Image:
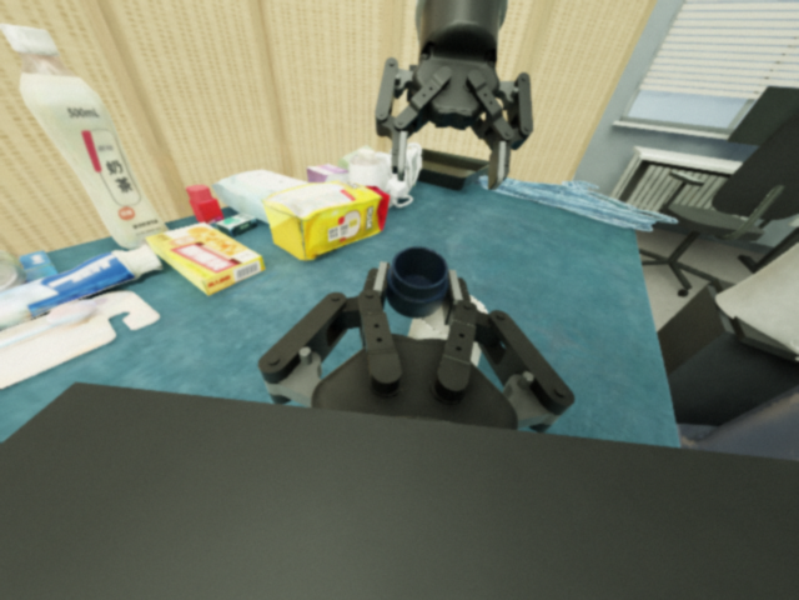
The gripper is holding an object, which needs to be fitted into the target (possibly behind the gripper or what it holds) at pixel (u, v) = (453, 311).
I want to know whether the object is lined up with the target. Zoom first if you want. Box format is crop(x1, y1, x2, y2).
crop(250, 170, 510, 430)
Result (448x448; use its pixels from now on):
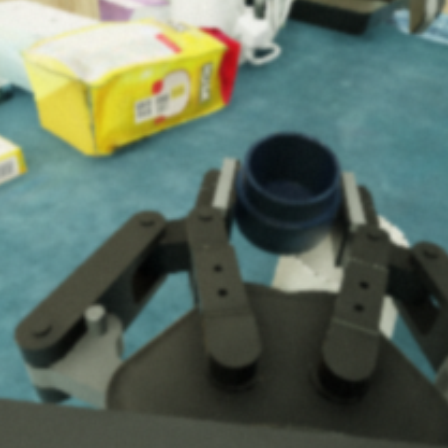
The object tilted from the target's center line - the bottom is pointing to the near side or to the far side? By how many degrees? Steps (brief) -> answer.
If it were straight, the object would be seen about 52° from end-on
It's seen about 37° from end-on
Its rear end leans 52 - 37 = 15° to the near side, so its bottom points to the far side
=> 15° to the far side
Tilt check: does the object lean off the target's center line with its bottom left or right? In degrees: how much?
3° left
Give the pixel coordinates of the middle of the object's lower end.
(282, 216)
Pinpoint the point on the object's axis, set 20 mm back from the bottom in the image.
(288, 185)
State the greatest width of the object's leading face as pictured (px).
97
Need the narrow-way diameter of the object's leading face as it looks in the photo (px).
78
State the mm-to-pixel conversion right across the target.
2.4
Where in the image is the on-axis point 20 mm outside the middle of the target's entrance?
(360, 206)
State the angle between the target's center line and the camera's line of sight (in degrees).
50
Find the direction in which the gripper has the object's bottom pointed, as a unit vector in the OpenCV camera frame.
[-0.07, 0.58, 0.81]
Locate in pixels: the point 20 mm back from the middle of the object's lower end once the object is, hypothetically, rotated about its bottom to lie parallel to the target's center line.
(289, 176)
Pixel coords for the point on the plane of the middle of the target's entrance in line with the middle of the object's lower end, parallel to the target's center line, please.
(280, 231)
